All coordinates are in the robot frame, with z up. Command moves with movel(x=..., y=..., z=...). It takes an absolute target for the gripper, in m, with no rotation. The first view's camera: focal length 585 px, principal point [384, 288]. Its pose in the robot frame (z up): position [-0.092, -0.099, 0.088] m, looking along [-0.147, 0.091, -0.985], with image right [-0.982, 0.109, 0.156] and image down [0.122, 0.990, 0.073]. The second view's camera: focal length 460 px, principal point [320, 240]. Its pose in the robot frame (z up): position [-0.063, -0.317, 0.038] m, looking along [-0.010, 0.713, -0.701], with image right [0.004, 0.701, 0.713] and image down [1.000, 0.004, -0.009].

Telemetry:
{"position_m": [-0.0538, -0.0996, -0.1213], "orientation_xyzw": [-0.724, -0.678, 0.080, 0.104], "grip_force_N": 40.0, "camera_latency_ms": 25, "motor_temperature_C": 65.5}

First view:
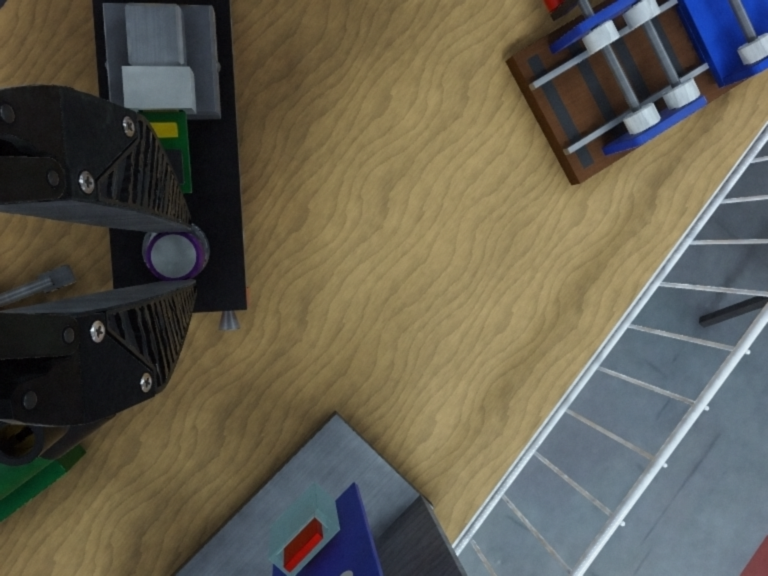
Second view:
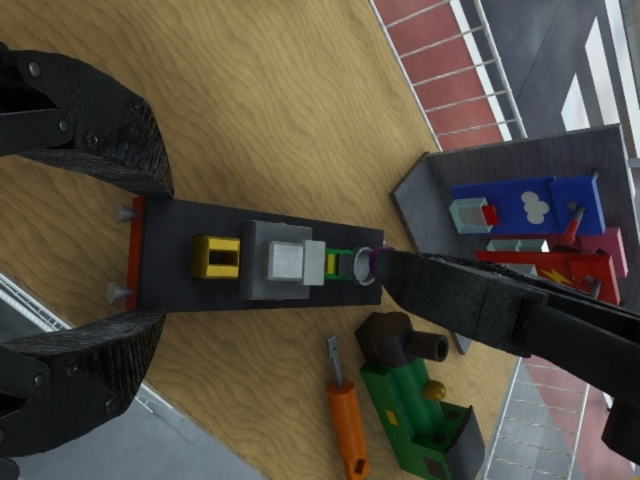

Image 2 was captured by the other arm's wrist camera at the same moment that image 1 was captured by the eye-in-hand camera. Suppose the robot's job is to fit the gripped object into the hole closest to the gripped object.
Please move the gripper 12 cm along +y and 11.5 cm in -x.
movel(x=-0.1688, y=0.0204, z=-0.1213)
